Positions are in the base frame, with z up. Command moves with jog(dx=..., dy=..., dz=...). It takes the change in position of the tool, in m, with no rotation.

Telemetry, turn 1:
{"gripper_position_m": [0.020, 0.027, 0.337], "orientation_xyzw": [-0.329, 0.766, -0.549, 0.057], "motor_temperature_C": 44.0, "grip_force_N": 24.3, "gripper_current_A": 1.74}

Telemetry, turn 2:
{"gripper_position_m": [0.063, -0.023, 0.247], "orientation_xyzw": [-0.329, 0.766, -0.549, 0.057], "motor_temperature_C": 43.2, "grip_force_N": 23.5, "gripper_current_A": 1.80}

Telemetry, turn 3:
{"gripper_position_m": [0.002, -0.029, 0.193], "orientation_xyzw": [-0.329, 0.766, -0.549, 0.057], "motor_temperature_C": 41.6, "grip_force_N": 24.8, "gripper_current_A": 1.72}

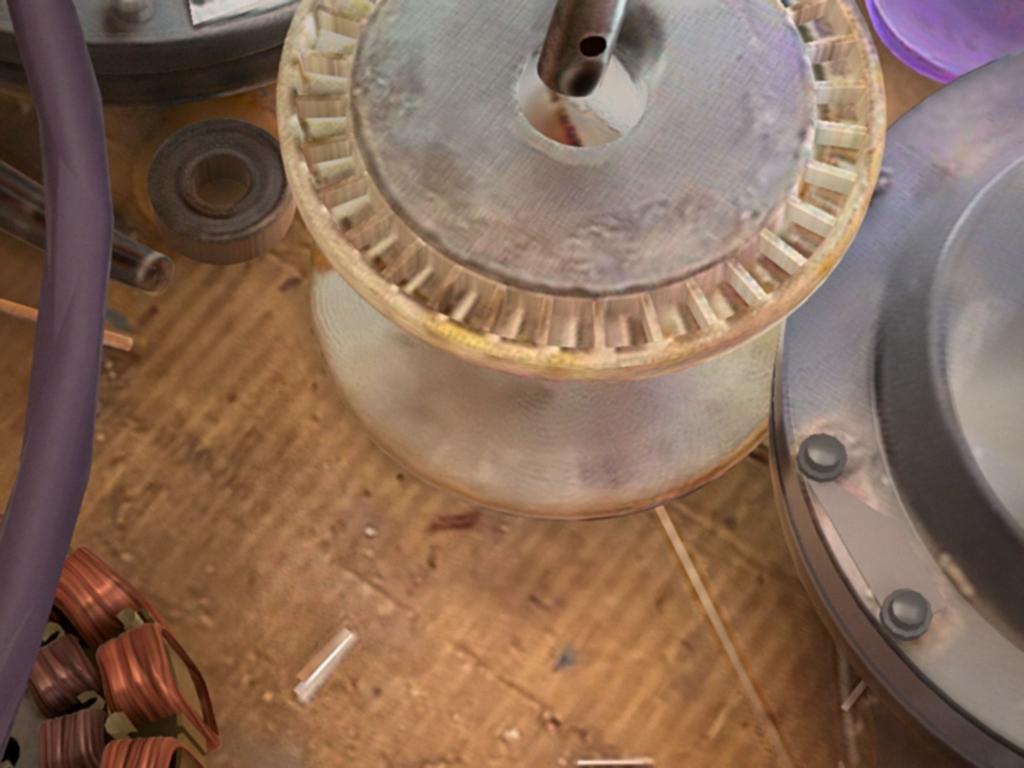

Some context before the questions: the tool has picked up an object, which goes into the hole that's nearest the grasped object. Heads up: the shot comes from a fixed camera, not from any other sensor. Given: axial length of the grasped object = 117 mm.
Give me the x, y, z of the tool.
[0.002, -0.029, 0.193]
